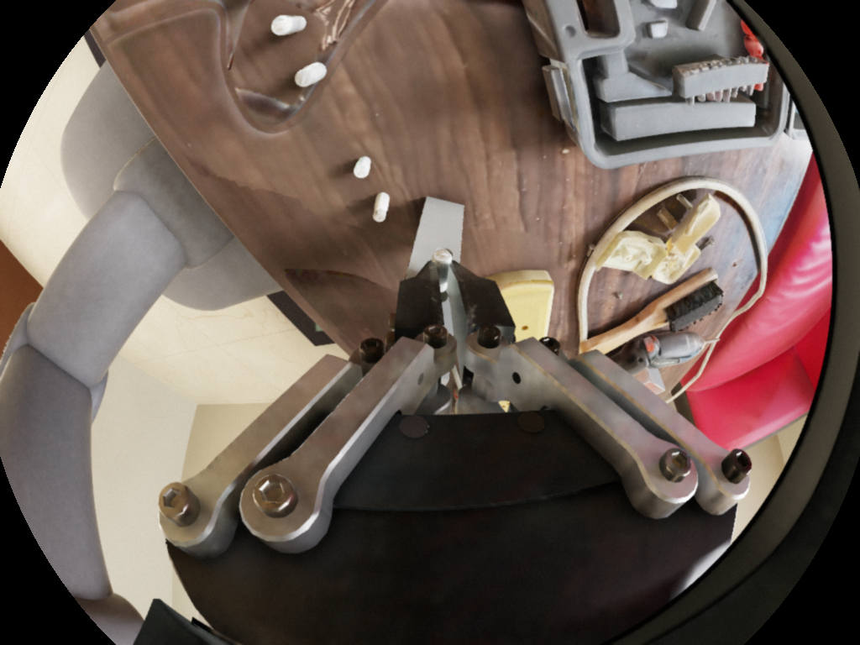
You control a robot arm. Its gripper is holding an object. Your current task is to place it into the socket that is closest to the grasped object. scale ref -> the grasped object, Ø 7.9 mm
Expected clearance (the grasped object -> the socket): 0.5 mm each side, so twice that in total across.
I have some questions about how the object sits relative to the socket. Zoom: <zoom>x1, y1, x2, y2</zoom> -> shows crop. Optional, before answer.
<zoom>380, 240, 480, 340</zoom>
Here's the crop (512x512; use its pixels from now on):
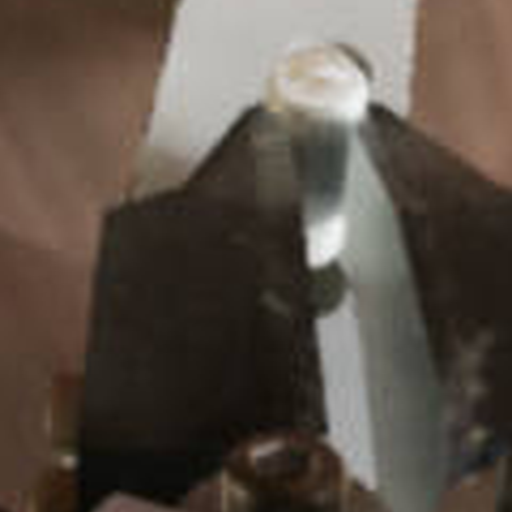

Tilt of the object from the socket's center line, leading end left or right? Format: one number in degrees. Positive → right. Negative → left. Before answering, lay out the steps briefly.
Leading end at (303,243)
10 mm back along its center line: (310,161)
If it were straight, that would be at (329,163)
The difference has a component of 18.7 px left
At about 12.07 px/mm, that's 18.7 / 12.07 = 1.5 mm
Its back end leans asin(1.5 / 10) = 9° that way, so its leading end points right
Answer: 9

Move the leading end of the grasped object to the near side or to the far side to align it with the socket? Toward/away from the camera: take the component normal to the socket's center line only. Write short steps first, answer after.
Leading end at (303,243), socket at (298,278)
Gap along the axis ≈ 0.5 mm
Pushed straight in, it lands at (302,247)
Its miss has a component of 30.7 px to the far side
Scale that way ≈ 8.39 px/mm
Offset = 30.7 / 8.39 = 3.7 mm
Answer: Near side

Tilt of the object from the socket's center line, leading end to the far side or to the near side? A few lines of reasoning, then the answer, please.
If it were straight, the object would be seen about 44° from end-on
It's seen about 42° from end-on
Its back end leans 44 - 42 = 2° to the near side, so its leading end points to the far side
Answer: Far side
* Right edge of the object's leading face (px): (341,251)
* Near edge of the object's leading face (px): (294,271)
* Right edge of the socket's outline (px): (347,294)
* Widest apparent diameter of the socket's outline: 104 px
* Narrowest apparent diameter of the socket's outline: 76 px
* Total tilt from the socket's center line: 9 degrees
